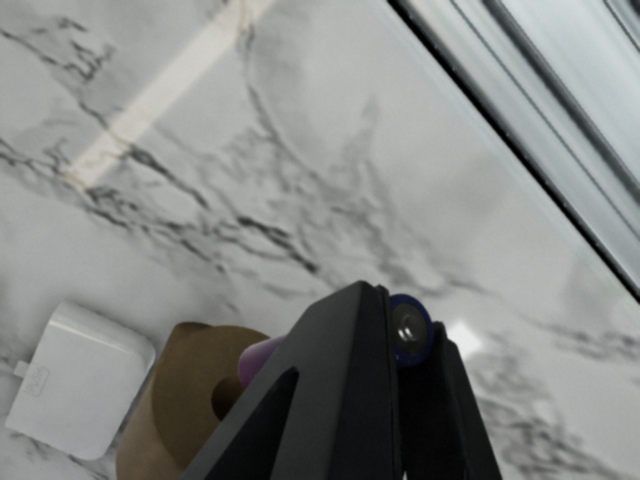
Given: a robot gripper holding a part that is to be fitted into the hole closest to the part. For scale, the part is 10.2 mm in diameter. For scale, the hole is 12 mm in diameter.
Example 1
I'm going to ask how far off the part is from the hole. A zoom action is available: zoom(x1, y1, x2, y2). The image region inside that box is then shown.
zoom(180, 300, 330, 450)
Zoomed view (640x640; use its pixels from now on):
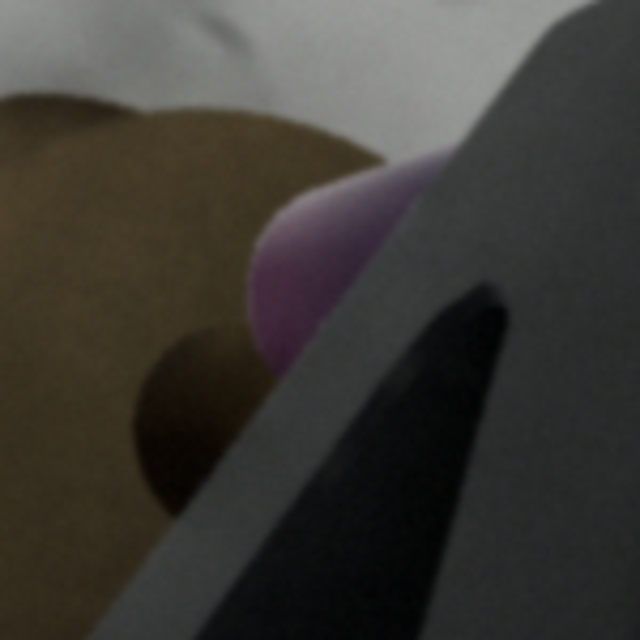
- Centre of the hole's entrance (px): (247, 434)
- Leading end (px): (339, 301)
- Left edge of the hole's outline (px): (133, 415)
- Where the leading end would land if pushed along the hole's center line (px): (213, 451)

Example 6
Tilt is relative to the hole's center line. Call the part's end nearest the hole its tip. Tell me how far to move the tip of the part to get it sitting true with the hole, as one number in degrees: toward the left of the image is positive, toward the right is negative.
-11°

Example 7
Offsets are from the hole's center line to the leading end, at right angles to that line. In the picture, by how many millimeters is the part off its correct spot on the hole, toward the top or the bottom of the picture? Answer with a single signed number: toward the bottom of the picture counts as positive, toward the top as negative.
+1 mm

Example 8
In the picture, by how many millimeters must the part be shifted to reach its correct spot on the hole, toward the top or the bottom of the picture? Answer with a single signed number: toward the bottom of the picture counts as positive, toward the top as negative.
-1 mm

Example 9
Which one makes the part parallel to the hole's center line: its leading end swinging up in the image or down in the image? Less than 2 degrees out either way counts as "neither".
Down
